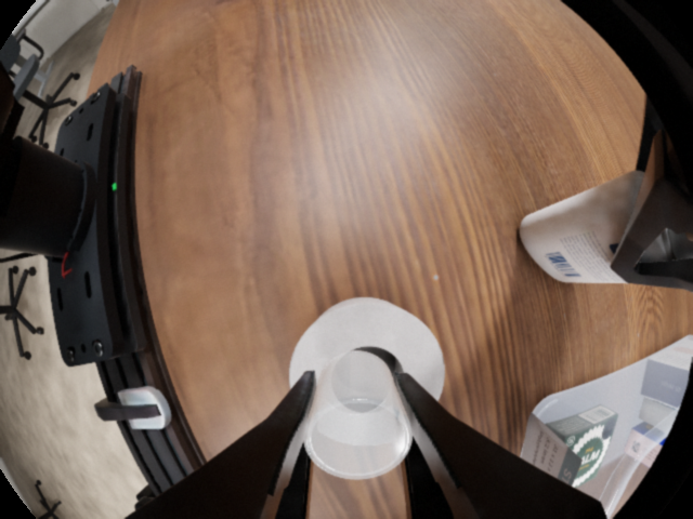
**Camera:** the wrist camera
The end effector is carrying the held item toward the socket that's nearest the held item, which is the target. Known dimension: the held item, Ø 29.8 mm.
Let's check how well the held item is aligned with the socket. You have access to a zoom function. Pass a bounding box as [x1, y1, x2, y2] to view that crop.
[250, 319, 450, 519]
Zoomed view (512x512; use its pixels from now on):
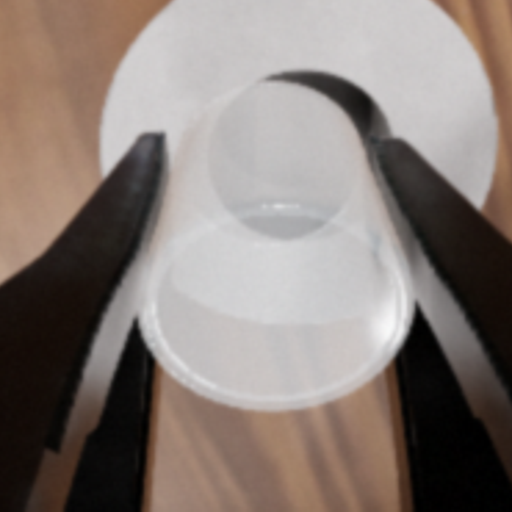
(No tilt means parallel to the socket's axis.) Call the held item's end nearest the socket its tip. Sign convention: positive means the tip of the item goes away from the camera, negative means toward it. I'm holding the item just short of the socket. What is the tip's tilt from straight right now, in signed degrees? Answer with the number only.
-3
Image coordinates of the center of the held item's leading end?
[270, 167]
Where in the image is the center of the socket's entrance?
[301, 159]
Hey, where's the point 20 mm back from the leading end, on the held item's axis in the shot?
[272, 226]
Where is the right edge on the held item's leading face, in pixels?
[363, 157]
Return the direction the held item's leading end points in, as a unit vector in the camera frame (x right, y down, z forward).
[0.02, 0.03, 1.00]
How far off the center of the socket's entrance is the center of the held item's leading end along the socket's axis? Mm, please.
3.7 mm
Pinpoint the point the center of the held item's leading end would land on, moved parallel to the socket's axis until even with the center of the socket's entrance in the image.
[270, 159]
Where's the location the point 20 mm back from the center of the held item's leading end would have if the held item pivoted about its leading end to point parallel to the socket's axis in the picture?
[271, 219]
